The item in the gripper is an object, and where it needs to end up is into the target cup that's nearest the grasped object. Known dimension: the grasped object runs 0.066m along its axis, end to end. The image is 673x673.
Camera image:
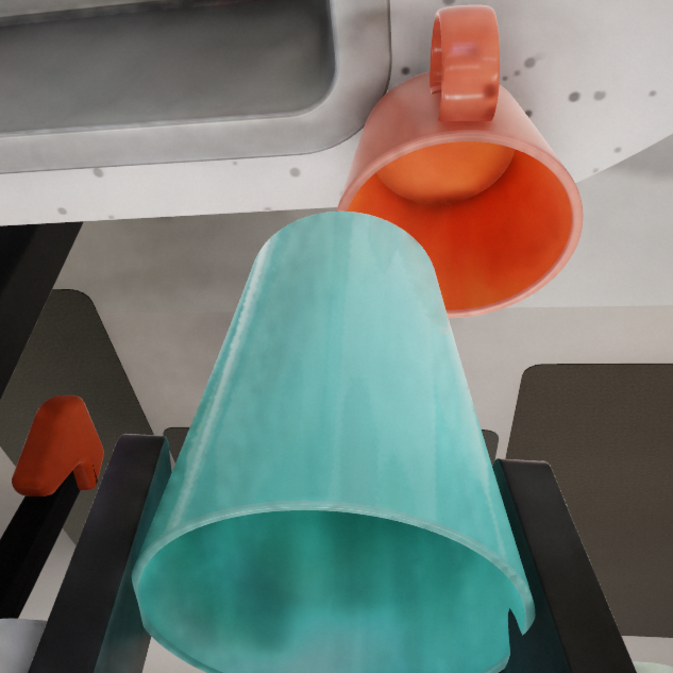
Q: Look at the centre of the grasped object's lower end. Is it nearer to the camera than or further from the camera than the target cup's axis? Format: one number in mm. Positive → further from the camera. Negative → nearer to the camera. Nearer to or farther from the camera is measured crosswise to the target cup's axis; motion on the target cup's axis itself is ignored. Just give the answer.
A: -14.0

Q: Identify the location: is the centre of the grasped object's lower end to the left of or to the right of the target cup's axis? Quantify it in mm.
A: 24.7 mm left

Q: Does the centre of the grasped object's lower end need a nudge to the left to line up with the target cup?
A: no

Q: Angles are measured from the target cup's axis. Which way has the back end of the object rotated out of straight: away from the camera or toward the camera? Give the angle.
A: Toward the camera, 6.7°

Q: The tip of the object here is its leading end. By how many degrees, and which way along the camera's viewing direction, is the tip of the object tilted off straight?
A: 6.7° away from the camera
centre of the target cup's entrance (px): (454, 237)
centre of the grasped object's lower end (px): (342, 286)
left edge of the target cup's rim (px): (342, 244)
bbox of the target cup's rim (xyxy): [342, 142, 572, 313]
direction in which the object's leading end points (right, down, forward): [0.08, -0.60, 0.80]

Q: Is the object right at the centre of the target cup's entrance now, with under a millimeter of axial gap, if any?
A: no
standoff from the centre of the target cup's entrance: 28.7 mm
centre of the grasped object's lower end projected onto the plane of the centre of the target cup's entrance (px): (346, 198)
